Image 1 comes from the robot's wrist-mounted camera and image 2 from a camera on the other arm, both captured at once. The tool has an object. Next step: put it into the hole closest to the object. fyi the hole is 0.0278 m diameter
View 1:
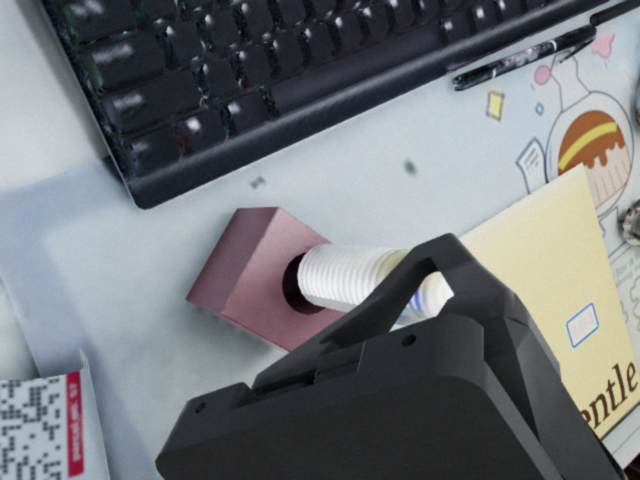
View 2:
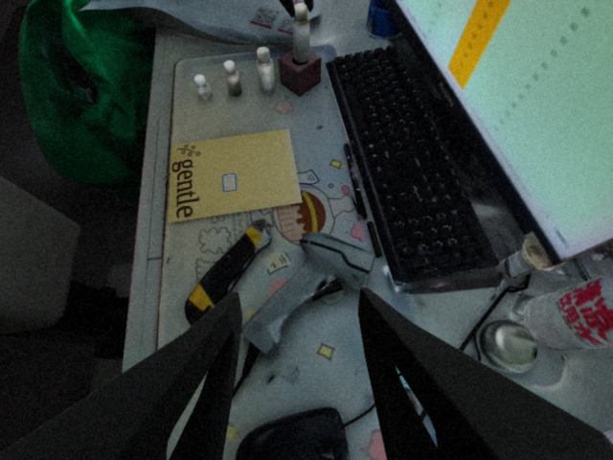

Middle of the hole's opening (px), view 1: (310, 283)
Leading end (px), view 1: (322, 274)
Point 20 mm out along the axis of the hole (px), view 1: (333, 287)
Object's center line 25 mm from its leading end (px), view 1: (354, 279)
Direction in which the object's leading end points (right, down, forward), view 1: [-0.51, -0.02, 0.86]
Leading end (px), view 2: (302, 58)
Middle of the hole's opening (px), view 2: (300, 60)
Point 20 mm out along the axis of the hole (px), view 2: (299, 48)
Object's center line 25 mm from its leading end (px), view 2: (301, 43)
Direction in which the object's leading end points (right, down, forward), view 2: [0.02, 0.41, 0.91]
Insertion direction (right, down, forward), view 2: [0.02, 0.43, 0.90]
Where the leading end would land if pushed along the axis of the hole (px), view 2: (302, 61)
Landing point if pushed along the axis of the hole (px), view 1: (315, 273)
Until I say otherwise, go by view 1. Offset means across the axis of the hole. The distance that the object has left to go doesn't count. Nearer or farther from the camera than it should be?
farther
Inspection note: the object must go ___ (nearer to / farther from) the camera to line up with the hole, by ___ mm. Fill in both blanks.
Nearer to, 1.8 mm
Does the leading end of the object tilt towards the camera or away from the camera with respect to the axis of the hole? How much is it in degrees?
1 degree towards
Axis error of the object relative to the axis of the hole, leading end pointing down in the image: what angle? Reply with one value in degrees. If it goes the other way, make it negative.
+1
